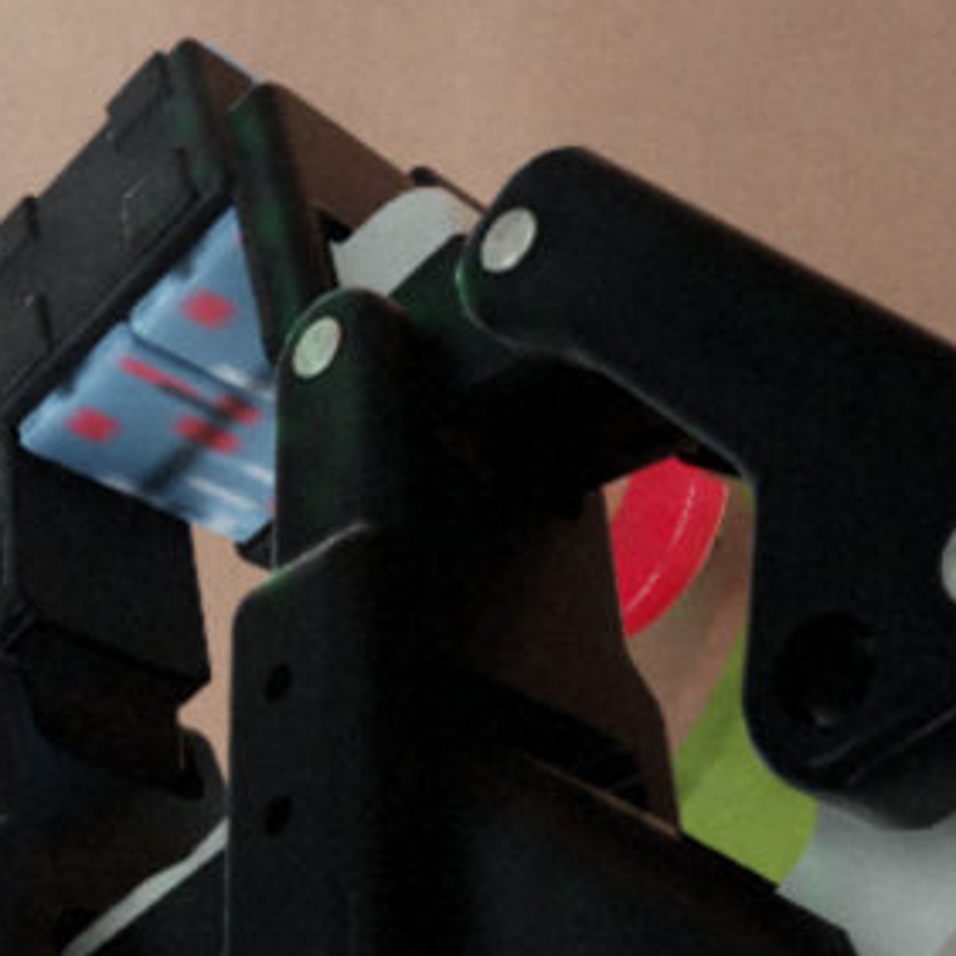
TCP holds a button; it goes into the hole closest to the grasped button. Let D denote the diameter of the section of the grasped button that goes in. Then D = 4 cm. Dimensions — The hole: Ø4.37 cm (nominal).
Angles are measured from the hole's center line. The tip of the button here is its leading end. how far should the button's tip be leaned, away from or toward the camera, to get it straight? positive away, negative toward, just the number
-18.6°

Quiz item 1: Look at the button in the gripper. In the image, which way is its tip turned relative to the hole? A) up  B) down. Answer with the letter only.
A

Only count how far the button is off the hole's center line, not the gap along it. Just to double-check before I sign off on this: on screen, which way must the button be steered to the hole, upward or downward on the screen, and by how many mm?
Downward, 15.9 mm

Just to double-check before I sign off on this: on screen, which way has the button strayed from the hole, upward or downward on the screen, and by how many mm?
Upward, 15.9 mm
